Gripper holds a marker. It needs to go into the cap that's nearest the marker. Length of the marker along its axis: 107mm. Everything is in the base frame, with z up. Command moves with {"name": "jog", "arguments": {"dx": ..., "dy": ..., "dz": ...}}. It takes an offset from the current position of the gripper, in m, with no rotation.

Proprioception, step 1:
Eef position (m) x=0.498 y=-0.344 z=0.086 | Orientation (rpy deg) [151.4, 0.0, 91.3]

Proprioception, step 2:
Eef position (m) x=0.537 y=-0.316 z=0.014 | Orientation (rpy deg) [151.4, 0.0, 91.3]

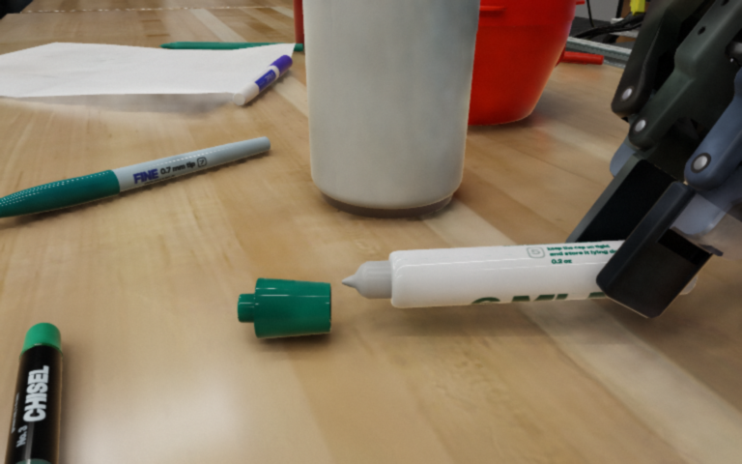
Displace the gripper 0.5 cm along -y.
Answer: {"name": "jog", "arguments": {"dx": 0.000, "dy": -0.005, "dz": 0.000}}
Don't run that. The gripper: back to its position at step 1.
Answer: {"name": "jog", "arguments": {"dx": -0.039, "dy": -0.028, "dz": 0.072}}
